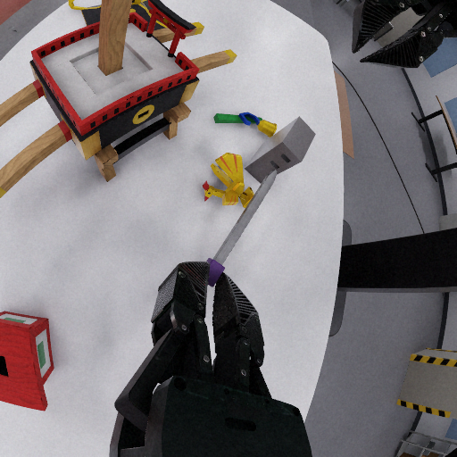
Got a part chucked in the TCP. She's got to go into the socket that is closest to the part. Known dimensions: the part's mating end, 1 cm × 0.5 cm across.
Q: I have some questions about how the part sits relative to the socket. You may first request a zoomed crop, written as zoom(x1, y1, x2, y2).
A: zoom(230, 150, 330, 250)
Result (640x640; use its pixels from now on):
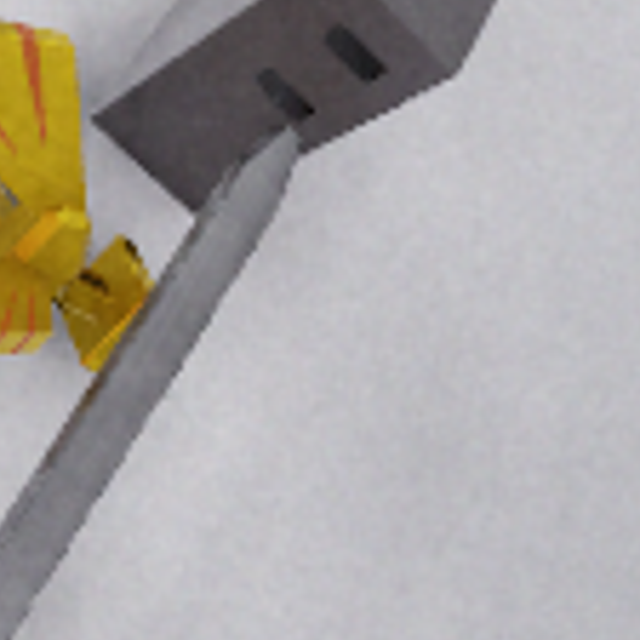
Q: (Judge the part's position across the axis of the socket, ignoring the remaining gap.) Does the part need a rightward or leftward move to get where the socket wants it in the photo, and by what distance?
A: Leftward, 4.1 mm
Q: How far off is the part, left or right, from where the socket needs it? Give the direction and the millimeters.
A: 4.1 mm right
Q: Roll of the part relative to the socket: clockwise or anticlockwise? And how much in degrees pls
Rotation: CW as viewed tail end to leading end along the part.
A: Hard to tell from this view: probably between 22° clockwise and 14° anticlockwise. I'd look again from closer, or from another side.
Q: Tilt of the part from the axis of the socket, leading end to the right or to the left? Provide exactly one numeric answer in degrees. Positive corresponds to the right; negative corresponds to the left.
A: 0
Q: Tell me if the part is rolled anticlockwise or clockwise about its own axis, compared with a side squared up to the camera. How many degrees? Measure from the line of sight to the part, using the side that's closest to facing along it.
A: Unclear from this view: somewhere between 54° clockwise and 18° clockwise. A closer look or another angle would help.
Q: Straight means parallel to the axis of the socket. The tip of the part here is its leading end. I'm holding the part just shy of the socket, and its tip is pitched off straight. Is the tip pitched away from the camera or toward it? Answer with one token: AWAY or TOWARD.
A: TOWARD
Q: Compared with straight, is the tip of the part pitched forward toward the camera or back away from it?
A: The tip is pitched forward toward the camera.
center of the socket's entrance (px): (283, 95)
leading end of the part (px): (288, 133)
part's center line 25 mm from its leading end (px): (218, 245)
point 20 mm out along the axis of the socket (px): (234, 172)
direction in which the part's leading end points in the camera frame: [0.53, -0.82, 0.23]
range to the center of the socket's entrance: 25.6 cm
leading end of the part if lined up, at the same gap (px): (263, 126)
